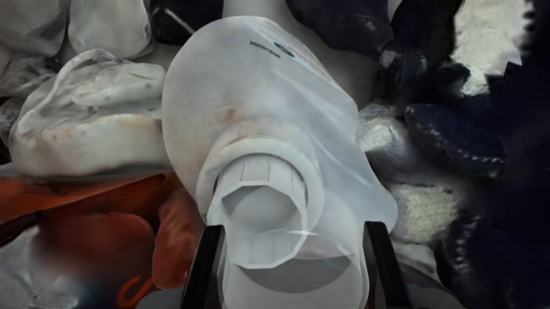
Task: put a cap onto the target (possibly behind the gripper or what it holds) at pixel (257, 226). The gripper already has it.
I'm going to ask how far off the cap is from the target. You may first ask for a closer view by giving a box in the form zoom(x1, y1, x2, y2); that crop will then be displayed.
zoom(130, 29, 410, 309)
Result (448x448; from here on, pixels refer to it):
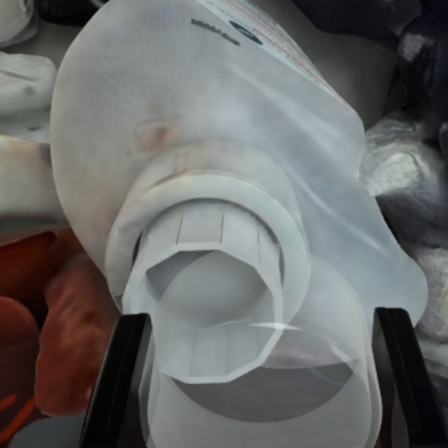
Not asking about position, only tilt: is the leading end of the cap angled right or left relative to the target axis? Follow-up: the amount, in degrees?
right, 1°
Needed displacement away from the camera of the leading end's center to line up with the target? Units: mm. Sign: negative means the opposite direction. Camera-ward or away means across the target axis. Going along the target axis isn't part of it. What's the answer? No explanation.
+5.9
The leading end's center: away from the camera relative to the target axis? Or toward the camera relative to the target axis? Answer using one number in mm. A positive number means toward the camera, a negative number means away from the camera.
+5.9
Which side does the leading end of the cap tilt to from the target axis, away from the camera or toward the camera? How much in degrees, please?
toward, 2°
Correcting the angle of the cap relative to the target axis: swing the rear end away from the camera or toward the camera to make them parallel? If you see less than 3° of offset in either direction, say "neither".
neither
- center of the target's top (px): (203, 316)
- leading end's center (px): (259, 339)
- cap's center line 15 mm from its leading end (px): (259, 384)
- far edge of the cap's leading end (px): (255, 425)
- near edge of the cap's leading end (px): (264, 242)
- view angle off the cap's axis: 34°
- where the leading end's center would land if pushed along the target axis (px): (257, 296)
